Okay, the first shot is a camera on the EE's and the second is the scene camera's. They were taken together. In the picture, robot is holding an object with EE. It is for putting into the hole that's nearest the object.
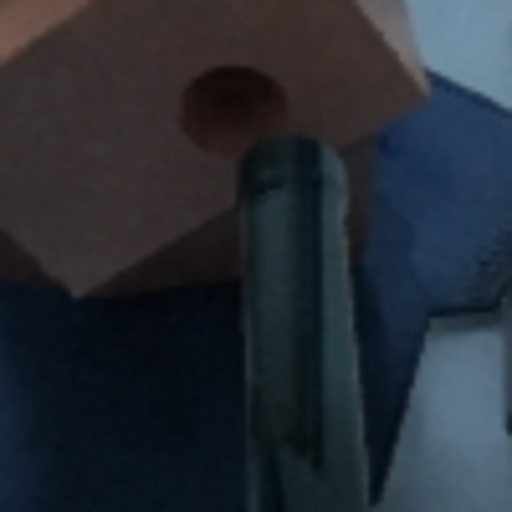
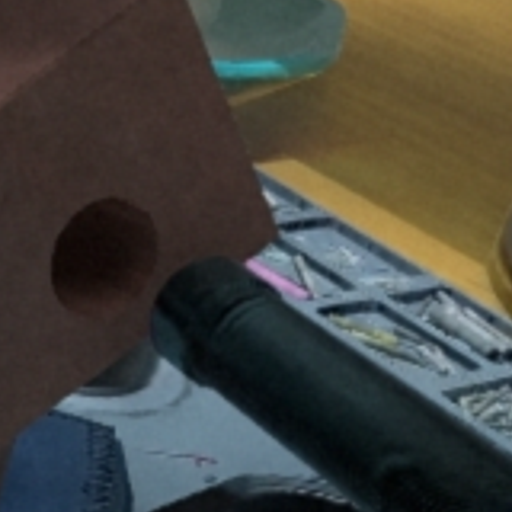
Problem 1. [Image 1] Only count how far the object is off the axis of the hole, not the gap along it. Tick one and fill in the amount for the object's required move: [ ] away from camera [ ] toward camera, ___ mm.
Toward camera, 3.0 mm
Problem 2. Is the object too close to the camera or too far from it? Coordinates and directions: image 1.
Too far
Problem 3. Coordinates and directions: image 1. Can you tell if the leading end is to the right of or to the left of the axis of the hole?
Right
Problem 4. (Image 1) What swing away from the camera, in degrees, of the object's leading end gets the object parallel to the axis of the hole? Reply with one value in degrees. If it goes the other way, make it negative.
7.9
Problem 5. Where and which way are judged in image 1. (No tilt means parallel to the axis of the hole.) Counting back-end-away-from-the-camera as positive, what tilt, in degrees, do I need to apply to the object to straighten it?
-7.9 degrees
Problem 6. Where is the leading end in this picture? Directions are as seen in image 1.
(289, 168)
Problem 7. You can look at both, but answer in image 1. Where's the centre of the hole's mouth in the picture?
(234, 111)
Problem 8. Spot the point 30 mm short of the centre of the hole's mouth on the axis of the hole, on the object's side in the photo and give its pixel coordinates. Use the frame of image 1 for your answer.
(240, 270)
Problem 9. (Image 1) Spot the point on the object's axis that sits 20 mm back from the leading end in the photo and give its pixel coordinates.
(297, 300)
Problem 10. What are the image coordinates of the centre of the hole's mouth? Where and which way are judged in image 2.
(104, 258)
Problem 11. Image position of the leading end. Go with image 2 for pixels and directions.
(195, 307)
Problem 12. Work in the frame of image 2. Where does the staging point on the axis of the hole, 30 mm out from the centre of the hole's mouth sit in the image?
(311, 358)
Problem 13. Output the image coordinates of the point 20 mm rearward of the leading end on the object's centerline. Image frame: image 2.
(331, 407)
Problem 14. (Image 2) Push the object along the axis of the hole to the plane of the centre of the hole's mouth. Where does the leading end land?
(148, 283)
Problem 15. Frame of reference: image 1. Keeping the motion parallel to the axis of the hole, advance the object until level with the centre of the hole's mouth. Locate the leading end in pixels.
(285, 132)
